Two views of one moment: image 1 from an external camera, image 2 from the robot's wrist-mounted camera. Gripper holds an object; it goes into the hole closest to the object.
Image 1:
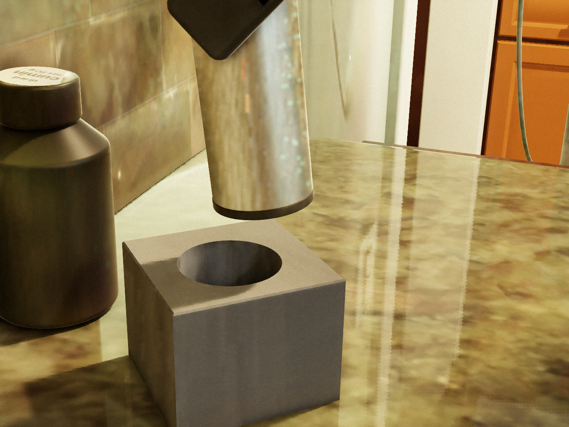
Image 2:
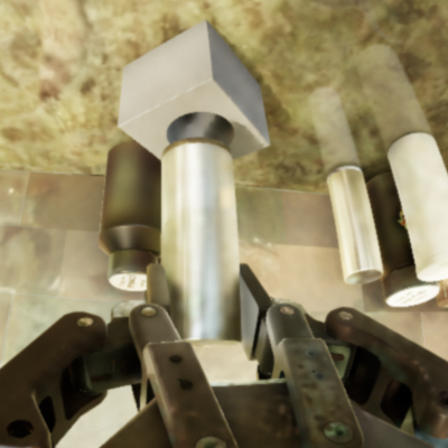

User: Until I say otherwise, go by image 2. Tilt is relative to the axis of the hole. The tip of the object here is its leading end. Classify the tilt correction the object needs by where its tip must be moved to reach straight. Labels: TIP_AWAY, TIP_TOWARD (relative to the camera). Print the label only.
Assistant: TIP_AWAY
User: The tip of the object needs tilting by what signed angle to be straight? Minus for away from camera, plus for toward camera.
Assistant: -6.6°
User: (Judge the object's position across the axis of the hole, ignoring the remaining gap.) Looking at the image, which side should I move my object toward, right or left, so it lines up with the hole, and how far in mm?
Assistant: Right, 2 mm
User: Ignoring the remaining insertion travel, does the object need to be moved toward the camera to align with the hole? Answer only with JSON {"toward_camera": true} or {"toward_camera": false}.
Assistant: {"toward_camera": false}
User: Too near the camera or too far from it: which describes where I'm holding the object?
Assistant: Too near the camera.
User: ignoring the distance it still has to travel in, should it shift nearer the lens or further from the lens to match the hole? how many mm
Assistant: further from the lens, 10 mm
